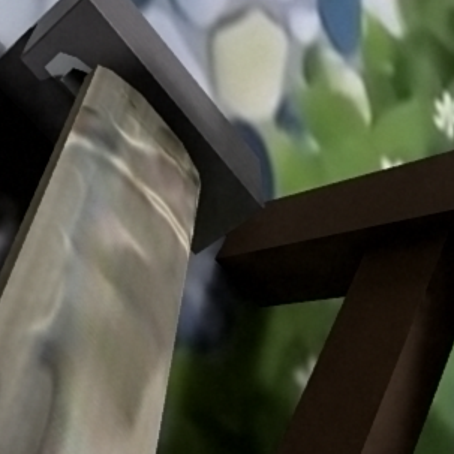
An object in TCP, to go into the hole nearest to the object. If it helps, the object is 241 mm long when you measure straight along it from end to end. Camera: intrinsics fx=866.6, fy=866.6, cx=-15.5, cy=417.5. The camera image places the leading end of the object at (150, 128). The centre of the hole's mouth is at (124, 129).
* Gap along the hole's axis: 7.3 mm
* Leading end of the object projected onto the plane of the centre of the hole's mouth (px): (151, 118)
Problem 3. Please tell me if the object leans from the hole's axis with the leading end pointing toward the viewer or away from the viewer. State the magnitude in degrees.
Toward, 3°
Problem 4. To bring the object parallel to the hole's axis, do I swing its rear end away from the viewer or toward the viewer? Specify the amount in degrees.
Toward, 3°
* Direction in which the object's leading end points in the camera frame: [0.25, -0.66, 0.71]
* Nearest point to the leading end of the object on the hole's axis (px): (122, 138)
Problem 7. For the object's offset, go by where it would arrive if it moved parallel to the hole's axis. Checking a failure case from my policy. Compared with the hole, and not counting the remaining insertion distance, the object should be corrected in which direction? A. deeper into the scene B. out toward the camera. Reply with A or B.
A
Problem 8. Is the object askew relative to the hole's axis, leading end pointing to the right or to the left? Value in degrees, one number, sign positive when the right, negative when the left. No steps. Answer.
3
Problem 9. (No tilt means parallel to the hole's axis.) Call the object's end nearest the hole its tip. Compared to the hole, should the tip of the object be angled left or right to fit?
Left.
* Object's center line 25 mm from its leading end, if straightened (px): (145, 163)
